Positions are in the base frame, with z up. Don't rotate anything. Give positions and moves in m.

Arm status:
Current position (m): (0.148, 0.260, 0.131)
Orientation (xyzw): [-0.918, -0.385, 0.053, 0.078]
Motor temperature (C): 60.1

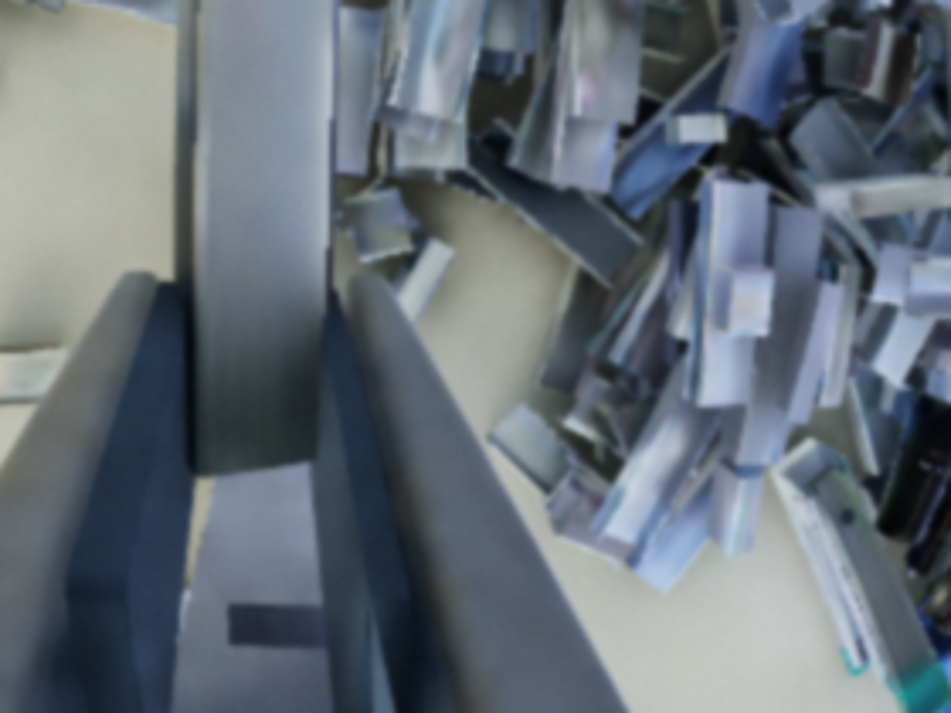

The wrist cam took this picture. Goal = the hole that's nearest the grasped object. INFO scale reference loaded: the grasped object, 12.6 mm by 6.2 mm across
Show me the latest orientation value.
[-0.918, -0.385, 0.053, 0.078]
